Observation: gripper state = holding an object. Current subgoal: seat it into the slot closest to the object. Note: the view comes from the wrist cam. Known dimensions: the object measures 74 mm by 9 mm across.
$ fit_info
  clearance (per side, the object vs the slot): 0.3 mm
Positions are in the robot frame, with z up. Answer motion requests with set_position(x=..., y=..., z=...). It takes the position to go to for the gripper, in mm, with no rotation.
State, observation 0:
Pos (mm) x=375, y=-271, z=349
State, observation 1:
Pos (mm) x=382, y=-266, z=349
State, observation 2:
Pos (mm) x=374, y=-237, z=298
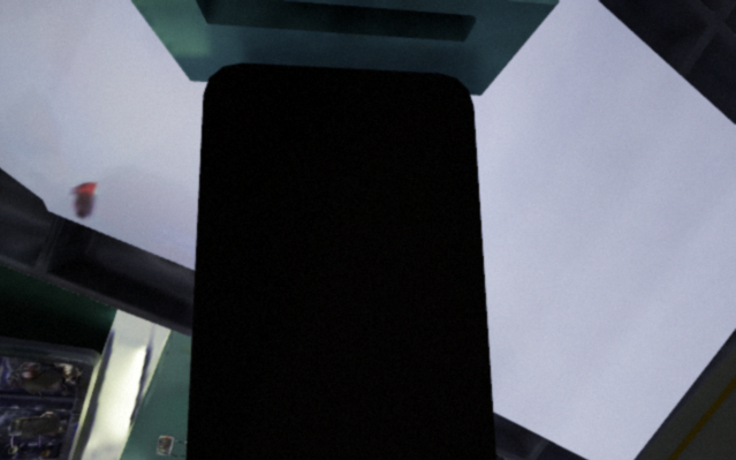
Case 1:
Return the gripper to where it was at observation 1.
set_position(x=382, y=-266, z=349)

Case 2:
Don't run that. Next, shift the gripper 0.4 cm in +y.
set_position(x=374, y=-233, z=298)
